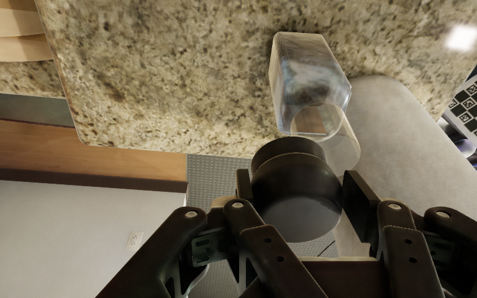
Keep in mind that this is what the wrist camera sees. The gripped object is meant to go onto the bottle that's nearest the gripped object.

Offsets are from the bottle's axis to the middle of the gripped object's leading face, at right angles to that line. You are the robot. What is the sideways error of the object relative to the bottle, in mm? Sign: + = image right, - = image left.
-27 mm
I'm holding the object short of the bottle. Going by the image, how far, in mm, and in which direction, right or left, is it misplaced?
27 mm, left
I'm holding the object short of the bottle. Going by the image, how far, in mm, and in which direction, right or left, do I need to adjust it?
27 mm, right
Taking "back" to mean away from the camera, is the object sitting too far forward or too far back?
too far forward
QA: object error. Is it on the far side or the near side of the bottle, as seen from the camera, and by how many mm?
Near side, 22 mm
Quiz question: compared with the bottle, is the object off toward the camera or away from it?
Toward it
